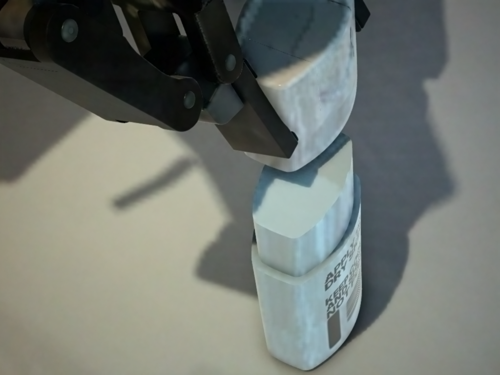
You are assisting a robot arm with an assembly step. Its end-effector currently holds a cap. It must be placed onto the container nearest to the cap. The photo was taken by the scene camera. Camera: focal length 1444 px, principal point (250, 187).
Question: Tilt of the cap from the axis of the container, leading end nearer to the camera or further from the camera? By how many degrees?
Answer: 0.9 degrees nearer

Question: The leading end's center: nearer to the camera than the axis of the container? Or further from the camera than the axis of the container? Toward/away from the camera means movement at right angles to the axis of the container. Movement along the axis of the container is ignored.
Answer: Further

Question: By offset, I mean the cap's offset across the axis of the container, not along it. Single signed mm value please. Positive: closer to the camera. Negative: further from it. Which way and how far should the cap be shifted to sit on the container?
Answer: 20.8
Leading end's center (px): (300, 108)
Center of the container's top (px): (302, 178)
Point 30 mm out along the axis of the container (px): (297, 126)
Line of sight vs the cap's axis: 33.1 degrees
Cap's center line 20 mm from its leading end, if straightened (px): (297, 72)
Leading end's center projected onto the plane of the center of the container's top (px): (301, 119)
